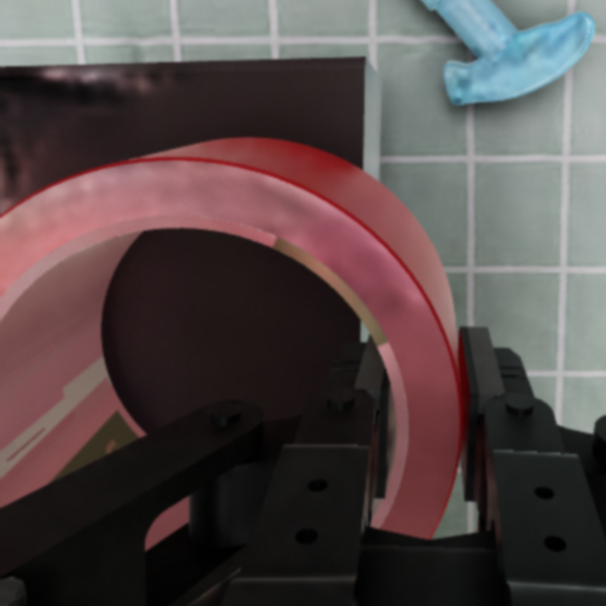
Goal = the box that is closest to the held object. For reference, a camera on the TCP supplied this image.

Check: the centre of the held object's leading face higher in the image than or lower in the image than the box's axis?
Lower
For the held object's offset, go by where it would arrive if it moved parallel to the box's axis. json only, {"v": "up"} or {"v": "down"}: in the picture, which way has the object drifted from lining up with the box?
{"v": "down"}
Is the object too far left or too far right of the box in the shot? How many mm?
Right, 21.4 mm
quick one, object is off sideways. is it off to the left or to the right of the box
to the right
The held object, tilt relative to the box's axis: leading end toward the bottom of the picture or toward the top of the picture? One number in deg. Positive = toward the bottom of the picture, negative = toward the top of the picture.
2
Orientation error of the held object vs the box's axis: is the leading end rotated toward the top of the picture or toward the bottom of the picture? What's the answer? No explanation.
Down
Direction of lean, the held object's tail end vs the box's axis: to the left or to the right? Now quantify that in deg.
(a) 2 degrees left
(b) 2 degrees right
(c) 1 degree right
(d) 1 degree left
b
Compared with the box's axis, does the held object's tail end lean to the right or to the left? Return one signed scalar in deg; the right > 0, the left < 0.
2
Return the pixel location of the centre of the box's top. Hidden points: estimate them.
[176, 278]
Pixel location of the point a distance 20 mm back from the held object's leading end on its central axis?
[232, 374]
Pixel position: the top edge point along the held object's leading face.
[245, 136]
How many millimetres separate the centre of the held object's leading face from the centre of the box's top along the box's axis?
4.6 mm
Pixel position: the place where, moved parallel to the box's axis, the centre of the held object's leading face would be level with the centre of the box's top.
[260, 330]
